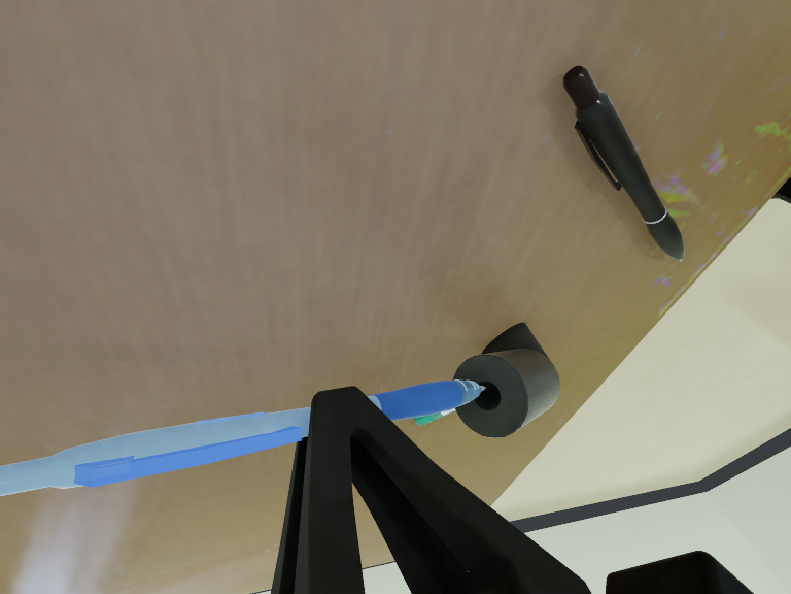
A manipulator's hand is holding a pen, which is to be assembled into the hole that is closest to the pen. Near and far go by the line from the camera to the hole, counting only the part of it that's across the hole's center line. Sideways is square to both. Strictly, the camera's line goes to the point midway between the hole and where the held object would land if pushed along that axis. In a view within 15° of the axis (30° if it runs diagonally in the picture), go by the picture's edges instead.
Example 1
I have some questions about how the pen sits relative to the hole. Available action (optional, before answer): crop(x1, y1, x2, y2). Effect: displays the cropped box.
crop(410, 320, 550, 460)
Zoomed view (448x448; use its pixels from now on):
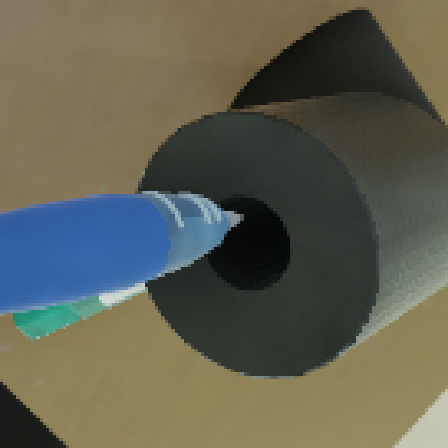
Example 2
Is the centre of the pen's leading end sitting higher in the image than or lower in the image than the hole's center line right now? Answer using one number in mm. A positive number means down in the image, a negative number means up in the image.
-3.4
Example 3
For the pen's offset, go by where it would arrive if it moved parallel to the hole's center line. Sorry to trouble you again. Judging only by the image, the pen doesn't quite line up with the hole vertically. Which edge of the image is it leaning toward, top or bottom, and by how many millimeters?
Top, 3.4 mm
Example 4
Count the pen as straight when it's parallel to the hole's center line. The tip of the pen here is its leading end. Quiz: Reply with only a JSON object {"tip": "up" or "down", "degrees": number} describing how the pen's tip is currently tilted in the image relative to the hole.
{"tip": "down", "degrees": 5}
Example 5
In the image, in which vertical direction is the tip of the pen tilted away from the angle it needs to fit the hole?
Down
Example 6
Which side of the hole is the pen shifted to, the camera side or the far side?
The camera side, 5.3 mm.
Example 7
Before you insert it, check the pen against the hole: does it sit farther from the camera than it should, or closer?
Closer
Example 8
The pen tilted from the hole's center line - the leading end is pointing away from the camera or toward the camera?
toward
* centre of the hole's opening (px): [245, 243]
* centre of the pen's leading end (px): [240, 217]
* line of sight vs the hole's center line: 26°
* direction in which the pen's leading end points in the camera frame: [0.81, 0.03, 0.59]
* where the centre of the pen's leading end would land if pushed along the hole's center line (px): [268, 208]
